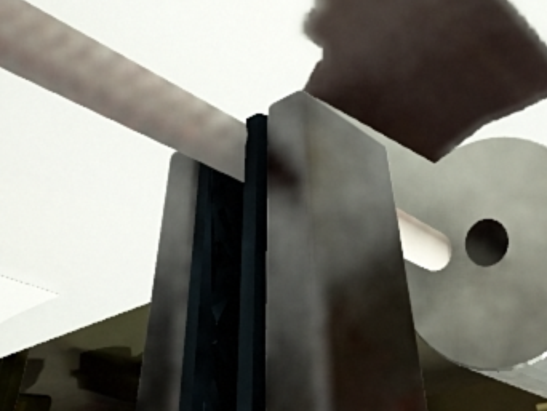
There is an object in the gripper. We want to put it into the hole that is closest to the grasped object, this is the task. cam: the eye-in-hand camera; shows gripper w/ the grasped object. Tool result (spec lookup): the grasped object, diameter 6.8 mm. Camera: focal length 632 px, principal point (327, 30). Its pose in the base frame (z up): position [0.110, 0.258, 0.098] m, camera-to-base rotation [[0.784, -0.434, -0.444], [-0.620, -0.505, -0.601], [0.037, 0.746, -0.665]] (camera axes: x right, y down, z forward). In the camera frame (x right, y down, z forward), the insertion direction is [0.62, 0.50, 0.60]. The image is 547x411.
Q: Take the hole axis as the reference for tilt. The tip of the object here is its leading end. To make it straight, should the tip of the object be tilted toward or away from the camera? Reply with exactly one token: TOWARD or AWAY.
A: TOWARD
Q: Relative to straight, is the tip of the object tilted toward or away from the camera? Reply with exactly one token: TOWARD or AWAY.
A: AWAY
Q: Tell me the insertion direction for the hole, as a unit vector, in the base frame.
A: [0.00, -1.00, 0.00]
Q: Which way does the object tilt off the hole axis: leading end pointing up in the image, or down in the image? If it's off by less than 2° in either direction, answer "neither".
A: neither
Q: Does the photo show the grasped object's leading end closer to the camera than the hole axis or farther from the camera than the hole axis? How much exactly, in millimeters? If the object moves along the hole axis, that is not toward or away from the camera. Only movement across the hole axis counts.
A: Farther, 5 mm
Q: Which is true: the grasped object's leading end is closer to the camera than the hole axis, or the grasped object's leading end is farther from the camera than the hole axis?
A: Farther
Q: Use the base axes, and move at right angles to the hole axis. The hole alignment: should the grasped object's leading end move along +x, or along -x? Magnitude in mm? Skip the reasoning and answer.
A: +x, 8 mm
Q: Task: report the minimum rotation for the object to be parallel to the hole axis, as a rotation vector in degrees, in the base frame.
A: [-2, 0, 0]
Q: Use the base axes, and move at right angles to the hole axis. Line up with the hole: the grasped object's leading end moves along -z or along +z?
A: -z
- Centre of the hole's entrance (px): (486, 242)
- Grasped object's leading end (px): (436, 251)
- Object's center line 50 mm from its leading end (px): (244, 153)
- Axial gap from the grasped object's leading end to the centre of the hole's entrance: 6 mm
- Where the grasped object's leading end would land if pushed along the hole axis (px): (451, 260)
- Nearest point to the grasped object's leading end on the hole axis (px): (471, 232)
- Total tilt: 2°
